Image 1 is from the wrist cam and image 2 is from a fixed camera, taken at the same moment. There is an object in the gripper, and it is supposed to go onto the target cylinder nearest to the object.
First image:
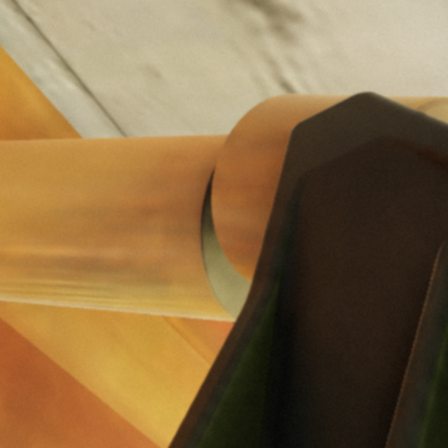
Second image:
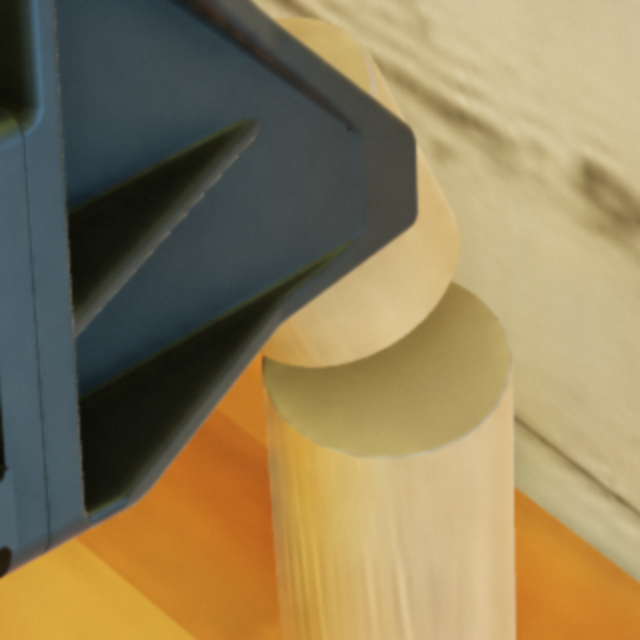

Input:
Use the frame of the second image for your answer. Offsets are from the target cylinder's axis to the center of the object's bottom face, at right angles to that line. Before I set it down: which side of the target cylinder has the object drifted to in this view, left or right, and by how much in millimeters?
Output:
Left, 4.6 millimeters
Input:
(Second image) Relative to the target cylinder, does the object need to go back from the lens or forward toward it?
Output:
Forward toward the lens, 6.7 mm.
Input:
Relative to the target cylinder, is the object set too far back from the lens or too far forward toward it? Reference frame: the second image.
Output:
Too far back from the lens, 6.7 mm.
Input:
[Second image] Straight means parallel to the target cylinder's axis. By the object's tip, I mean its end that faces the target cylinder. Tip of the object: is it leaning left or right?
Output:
Right.
